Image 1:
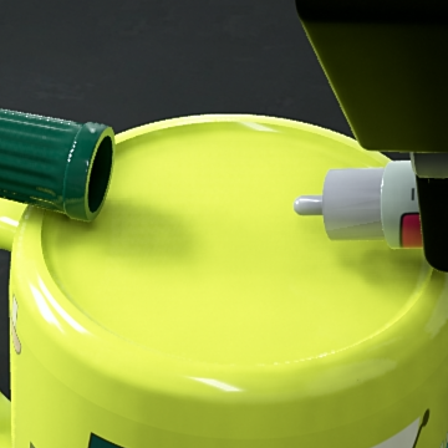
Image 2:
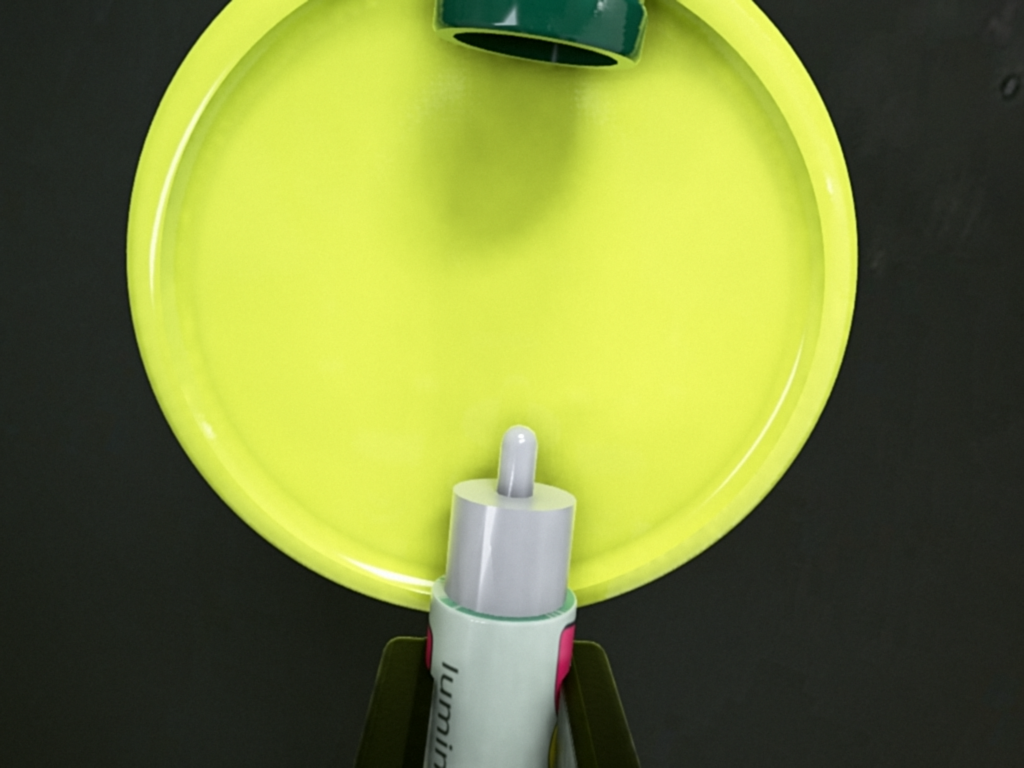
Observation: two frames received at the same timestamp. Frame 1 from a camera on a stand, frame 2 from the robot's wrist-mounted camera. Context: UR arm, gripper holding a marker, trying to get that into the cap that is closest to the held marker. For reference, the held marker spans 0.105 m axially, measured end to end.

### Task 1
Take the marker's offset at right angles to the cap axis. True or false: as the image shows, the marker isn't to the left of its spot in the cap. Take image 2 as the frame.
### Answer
True
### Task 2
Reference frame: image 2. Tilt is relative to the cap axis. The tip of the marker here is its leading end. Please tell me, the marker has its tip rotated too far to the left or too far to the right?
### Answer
Too far to the left.
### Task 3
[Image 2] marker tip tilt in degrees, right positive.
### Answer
-4
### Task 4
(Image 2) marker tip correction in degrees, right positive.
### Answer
4
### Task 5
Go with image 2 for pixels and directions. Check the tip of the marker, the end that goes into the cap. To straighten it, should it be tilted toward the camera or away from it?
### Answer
Toward the camera
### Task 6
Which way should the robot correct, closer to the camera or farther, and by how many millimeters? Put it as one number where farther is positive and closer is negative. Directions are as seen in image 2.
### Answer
-1.8 mm
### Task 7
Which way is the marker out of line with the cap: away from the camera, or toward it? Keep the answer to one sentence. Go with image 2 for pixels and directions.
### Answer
It is out of line away from the camera.
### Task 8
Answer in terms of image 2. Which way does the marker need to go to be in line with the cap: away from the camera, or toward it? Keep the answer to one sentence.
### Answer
It needs to go toward the camera.
